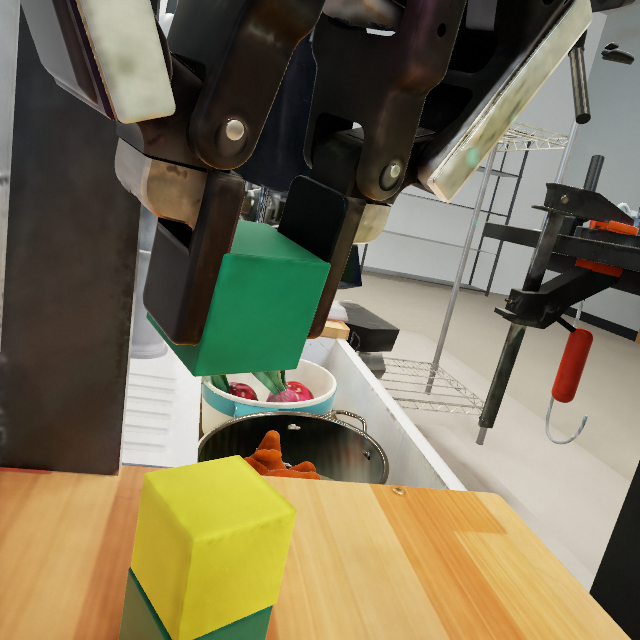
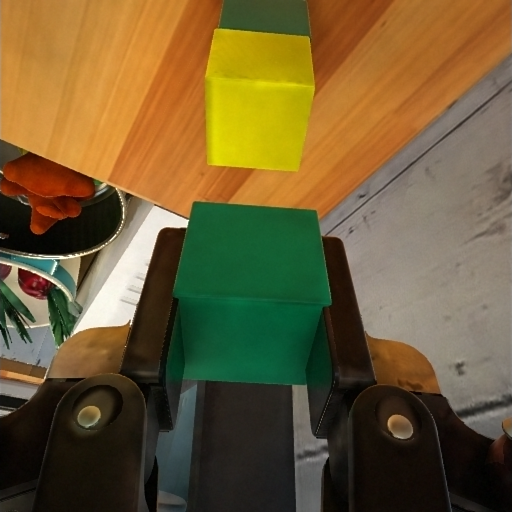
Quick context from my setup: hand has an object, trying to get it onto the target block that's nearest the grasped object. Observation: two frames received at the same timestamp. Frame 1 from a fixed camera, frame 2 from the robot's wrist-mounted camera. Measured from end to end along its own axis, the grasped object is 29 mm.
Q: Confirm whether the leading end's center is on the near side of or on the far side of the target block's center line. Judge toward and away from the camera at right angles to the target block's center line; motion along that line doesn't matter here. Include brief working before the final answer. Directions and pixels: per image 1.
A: Image 1: leading end at (221, 344), target block at (220, 490)
Image 2: leading end at (251, 250), target block at (256, 130)
Let g be the gap along the axis, d the offset away from image 1's camera, and s the offset to the right in image 1
s ≈ -6.2 mm
In image 1 it looks 35.0 mm out along the axis: 0.84 g + 0.54 d + 0.01 s = 35.0
In image 2 it looks 0.2 mm across the axis (right is positive): -0.58 d - 0.81 s = 0.2
Solving: g = 36.4 mm, d = 8.3 mm
Answer: far side
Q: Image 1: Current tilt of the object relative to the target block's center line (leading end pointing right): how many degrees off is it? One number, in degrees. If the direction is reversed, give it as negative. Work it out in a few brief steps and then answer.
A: Leading end at (221, 344)
20 mm back along its center line: (240, 272)
If it were straight, that would be at (233, 267)
The difference has a component of 7.4 px right
At about 4.14 px/mm, that's 7.4 / 4.14 = 1.8 mm
Its tail end leans asin(1.8 / 20) = 5° that way, so its leading end points left
Answer: -5
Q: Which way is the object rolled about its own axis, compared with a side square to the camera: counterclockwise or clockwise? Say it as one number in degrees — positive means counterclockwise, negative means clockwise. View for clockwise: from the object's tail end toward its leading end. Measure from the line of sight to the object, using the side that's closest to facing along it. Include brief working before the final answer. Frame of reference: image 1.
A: Across its leading end, its midline runs from (167, 345) to (267, 342)
Square to the camera, that would run from (163, 329) to (276, 358)
So it's rolled about 34° counterclockwise
Answer: 34
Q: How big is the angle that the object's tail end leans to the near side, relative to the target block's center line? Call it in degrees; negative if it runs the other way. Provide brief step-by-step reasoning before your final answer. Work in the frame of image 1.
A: Leading end at (221, 344)
20 mm back along its center line: (240, 272)
If it were straight, that would be at (233, 267)
The difference has a component of 1.8 px to the near side
At about 0.67 px/mm, that's 1.8 / 0.67 = 2.7 mm
Its tail end leans asin(2.7 / 20) = 8° that way, so its leading end points to the far side
Answer: 8
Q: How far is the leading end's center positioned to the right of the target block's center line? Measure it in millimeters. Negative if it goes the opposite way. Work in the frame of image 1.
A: -6.2
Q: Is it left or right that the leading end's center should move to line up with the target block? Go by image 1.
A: right
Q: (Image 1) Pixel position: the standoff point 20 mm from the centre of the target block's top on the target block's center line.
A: (233, 419)
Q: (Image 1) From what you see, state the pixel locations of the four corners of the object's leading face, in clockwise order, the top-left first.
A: (144, 318), (241, 318), (297, 370), (193, 378)
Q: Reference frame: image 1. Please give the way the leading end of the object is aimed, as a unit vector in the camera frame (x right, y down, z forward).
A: [-0.30, 0.89, 0.34]
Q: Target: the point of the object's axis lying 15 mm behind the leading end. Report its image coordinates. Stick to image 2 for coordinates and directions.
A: (249, 294)
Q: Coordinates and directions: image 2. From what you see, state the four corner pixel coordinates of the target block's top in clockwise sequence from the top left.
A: (204, 77), (316, 86), (298, 172), (206, 165)
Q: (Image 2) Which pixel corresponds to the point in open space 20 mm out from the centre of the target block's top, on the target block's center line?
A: (254, 176)
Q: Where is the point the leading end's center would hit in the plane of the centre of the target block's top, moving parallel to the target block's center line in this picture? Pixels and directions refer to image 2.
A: (255, 159)
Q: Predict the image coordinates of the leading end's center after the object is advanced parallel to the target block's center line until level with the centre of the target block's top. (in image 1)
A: (199, 470)
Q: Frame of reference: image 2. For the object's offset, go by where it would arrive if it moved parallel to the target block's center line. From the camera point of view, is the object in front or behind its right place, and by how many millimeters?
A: Behind, 10.5 mm
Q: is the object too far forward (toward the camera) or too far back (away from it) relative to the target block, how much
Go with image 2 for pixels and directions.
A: too far back, 10.5 mm
